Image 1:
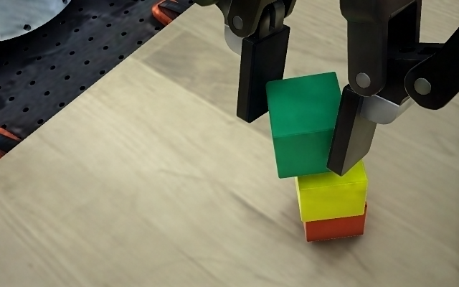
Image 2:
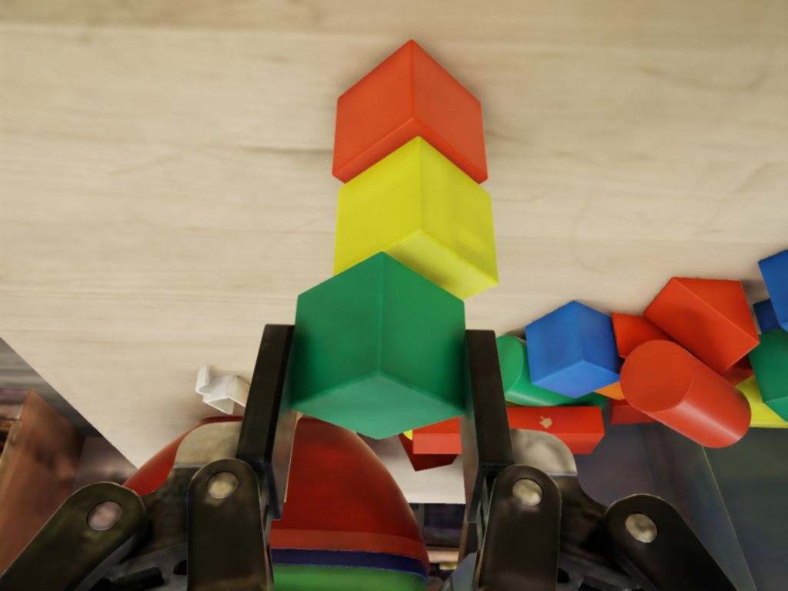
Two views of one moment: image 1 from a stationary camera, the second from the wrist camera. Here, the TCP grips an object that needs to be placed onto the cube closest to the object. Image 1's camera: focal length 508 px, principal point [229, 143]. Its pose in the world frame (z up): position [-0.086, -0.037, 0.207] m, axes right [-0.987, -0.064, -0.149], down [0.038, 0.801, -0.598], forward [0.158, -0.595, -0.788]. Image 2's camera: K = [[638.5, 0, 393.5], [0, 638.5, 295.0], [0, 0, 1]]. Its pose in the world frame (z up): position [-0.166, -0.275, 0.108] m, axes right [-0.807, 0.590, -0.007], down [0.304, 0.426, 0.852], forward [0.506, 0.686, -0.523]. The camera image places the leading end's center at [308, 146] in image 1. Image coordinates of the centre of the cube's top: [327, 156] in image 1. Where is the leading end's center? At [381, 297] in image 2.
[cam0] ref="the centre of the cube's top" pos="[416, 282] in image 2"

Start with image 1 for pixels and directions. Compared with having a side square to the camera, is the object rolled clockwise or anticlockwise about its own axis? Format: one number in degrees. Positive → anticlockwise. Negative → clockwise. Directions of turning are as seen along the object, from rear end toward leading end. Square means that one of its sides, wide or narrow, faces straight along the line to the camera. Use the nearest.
+5
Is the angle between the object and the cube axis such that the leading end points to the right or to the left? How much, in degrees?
right, 1°
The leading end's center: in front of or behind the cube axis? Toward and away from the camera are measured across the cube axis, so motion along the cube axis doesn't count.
behind
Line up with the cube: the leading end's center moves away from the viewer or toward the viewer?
toward
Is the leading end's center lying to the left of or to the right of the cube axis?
left
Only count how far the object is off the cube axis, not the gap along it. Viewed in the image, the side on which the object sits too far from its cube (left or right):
Left
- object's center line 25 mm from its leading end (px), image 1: [305, 109]
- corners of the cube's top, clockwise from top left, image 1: [289, 133], [353, 124], [368, 181], [299, 190]
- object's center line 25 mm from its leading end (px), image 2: [378, 393]
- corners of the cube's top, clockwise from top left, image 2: [330, 279], [420, 230], [501, 285], [413, 323]
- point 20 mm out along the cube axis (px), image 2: [417, 356]
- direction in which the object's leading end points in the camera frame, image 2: [0.01, -0.86, 0.52]
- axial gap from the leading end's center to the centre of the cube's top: 3.0 mm
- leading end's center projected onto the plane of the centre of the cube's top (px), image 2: [381, 287]
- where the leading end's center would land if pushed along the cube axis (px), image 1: [308, 150]
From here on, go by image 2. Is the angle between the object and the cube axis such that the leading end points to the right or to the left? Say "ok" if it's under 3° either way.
ok
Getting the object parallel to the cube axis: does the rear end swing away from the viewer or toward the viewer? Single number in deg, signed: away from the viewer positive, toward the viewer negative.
0
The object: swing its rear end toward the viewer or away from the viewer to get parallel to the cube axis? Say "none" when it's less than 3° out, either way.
none
